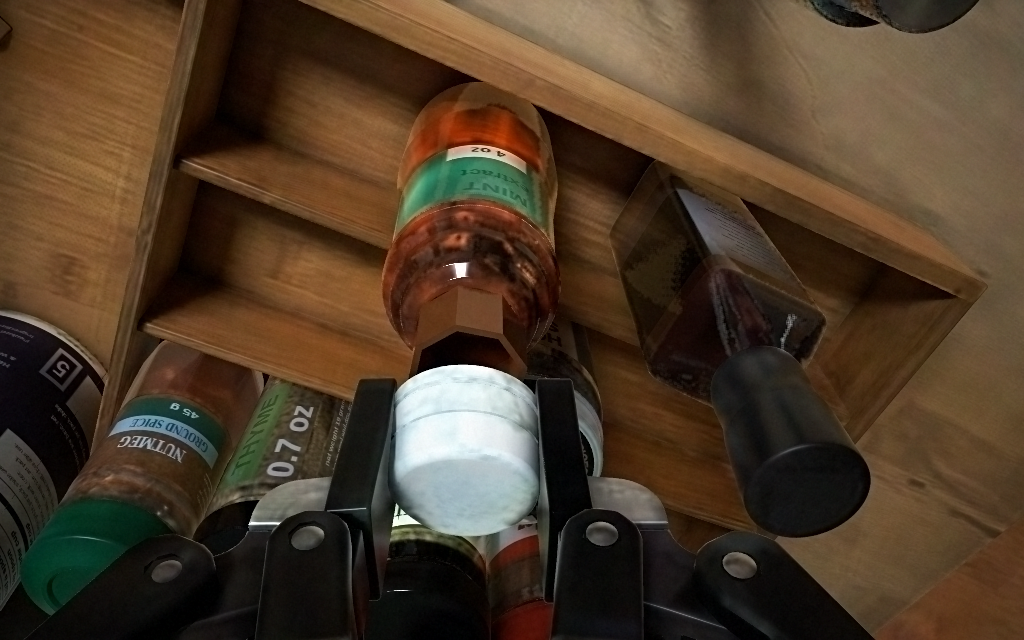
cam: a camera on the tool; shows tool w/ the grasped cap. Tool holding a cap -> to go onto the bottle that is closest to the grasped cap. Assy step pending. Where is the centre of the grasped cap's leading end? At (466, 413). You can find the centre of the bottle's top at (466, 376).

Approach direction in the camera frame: [-0.02, -0.51, 0.86]
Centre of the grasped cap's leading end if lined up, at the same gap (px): (465, 396)
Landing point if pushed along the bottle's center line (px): (467, 392)
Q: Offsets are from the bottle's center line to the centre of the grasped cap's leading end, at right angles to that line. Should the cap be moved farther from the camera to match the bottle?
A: No
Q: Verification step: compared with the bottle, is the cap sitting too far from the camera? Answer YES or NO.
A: YES
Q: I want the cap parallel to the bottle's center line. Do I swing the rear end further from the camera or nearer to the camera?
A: Nearer
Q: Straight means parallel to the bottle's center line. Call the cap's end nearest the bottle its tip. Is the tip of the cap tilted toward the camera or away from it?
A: toward
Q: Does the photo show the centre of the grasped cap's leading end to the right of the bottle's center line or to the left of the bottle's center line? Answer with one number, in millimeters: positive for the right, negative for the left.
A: 0.2
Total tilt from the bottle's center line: 13°
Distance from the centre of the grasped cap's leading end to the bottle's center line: 4.0 mm
